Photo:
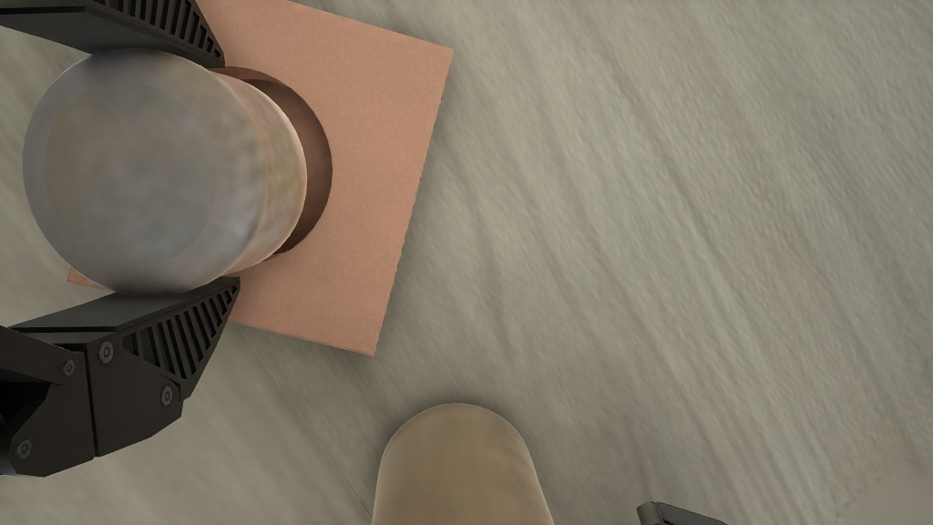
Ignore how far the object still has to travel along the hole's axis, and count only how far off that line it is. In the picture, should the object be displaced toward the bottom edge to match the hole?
No

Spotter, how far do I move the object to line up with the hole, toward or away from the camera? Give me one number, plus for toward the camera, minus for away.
+3.9 mm

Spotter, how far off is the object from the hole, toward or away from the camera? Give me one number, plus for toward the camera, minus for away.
-3.9 mm

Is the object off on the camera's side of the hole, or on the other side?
the other side

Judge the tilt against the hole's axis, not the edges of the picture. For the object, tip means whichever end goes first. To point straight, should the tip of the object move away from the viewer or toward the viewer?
away

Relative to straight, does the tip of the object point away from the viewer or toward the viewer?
toward
